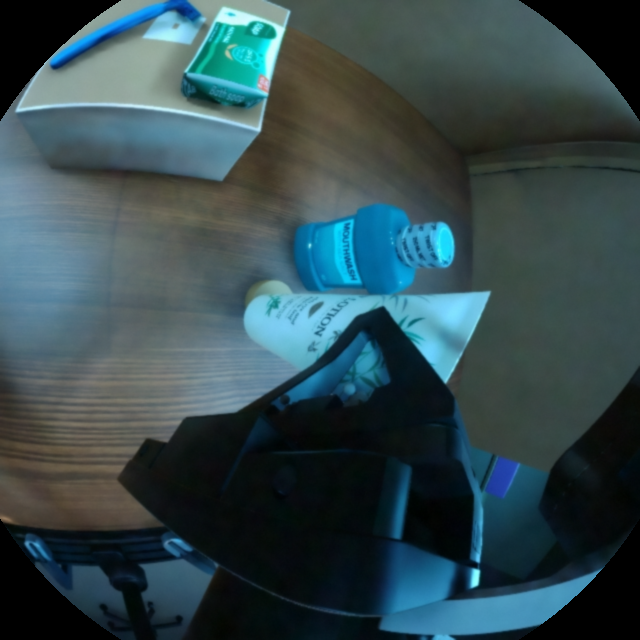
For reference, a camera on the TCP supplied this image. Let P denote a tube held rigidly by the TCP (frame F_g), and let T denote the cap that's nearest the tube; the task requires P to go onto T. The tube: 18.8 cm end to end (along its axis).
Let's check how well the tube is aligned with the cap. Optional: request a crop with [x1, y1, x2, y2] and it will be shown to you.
[180, 160, 460, 440]
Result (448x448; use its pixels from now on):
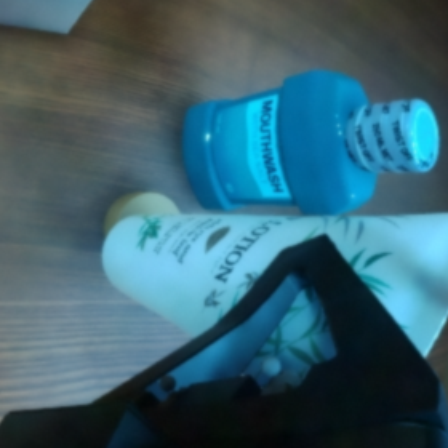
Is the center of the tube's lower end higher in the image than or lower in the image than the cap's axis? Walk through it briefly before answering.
Leading end at x=140, y=255, cap at x=151, y=230
Gap along the axis ≈ 7.5 mm
Pushed straight on, it lands at x=135, y=254
Its miss has a component of 26.6 px toward the bottom of the picture
Scale that way ≈ 1.64 px/mm
Offset = 26.6 / 1.64 = 16.2 mm
Final answer: lower
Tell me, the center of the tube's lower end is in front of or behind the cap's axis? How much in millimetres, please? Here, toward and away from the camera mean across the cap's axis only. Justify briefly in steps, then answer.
Leading end at x=140, y=255, cap at x=151, y=230
Gap along the axis ≈ 7.5 mm
Pushed straight on, it lands at x=135, y=254
Its miss has a component of 11.4 px toward the viewer
Scale that way ≈ 1.46 px/mm
Offset = 11.4 / 1.46 = 7.8 mm
Final answer: in front, 7.8 mm
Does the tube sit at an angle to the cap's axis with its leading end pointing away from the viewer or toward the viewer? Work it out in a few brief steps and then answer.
If it were straight, the tube would be seen about 26° from end-on
It's seen about 22° from end-on
Its tail end leans 26 - 22 = 4° toward the viewer, so its leading end points away from the viewer
Final answer: away
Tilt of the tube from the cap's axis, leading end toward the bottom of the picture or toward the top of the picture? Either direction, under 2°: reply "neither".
neither
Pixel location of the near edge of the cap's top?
x=116, y=222
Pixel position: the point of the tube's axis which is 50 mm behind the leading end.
x=178, y=263
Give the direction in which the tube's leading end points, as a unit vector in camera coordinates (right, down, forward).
[-0.54, -0.08, 0.84]
